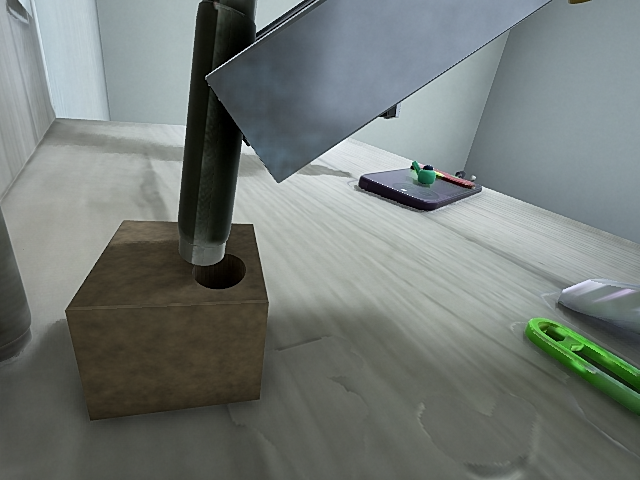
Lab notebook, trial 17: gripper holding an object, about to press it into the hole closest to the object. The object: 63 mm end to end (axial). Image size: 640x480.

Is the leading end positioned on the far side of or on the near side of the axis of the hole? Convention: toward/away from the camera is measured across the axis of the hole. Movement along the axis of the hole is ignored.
far side
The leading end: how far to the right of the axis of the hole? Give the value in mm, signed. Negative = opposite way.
-4.5
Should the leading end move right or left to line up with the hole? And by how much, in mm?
right, 4.5 mm
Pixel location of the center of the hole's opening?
[219, 269]
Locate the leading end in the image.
[202, 251]
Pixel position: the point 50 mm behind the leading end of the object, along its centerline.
[227, 38]
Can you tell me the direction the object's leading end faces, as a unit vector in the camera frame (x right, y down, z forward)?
[-0.24, 0.89, 0.39]
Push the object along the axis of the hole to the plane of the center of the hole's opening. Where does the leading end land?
[202, 265]
